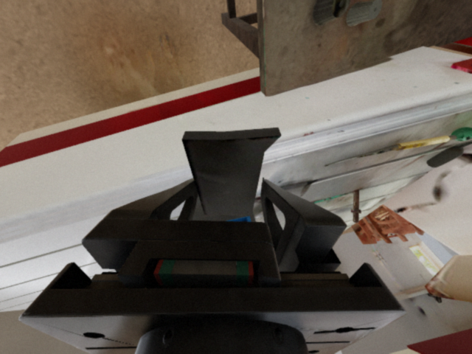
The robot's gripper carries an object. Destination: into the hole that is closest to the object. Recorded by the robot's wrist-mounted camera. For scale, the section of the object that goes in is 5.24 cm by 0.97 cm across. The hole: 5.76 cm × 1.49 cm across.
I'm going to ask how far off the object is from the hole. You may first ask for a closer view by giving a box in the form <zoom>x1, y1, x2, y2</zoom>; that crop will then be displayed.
<zoom>120, 110, 310, 300</zoom>
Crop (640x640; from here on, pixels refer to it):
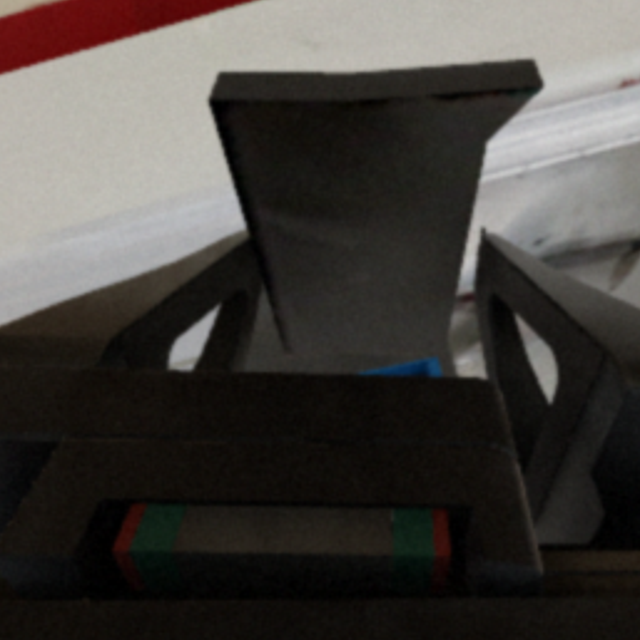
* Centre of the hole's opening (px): (368, 390)
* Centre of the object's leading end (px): (365, 342)
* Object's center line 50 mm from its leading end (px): (351, 246)
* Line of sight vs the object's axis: 30°
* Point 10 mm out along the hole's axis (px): (367, 381)
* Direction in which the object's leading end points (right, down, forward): [0.03, 0.67, 0.74]
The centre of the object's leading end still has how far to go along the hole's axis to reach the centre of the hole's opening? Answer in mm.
Hard to tell at this size: roughly 45 to 69 mm. A closer look would settle it.
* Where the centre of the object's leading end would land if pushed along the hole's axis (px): (376, 406)
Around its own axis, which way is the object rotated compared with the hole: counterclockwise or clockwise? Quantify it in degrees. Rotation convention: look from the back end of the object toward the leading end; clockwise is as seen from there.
Clockwise, 11°
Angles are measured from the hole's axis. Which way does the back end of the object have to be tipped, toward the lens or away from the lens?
Toward the lens
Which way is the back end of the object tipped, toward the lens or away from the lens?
Away from the lens
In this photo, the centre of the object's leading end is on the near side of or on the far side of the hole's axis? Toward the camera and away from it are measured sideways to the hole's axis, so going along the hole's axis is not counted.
Near side
